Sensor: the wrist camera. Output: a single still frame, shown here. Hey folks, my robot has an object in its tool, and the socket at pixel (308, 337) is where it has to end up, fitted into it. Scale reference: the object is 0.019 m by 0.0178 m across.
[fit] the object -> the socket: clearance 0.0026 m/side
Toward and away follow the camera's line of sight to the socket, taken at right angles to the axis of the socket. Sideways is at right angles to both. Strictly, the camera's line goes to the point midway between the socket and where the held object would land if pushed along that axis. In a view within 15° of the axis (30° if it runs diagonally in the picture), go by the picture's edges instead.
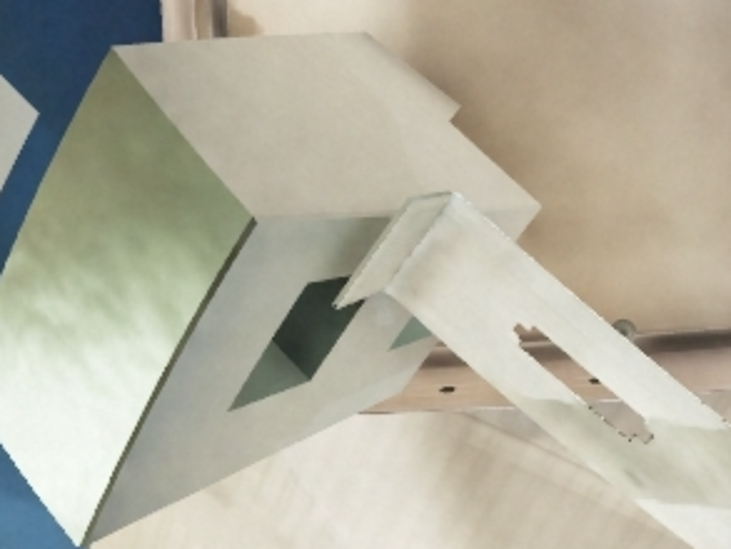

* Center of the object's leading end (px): (394, 245)
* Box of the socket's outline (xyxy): [226, 268, 387, 412]
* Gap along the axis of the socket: 2.0 mm
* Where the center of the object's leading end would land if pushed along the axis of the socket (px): (385, 235)
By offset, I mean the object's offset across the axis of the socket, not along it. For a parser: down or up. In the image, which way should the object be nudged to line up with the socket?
down
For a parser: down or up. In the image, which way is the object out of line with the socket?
up
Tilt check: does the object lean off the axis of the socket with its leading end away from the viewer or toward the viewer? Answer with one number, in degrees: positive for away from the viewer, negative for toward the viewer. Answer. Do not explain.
-5
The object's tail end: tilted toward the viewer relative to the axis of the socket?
No
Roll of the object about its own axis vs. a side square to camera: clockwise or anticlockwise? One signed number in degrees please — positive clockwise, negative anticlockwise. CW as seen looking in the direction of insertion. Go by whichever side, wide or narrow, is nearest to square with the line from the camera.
-21
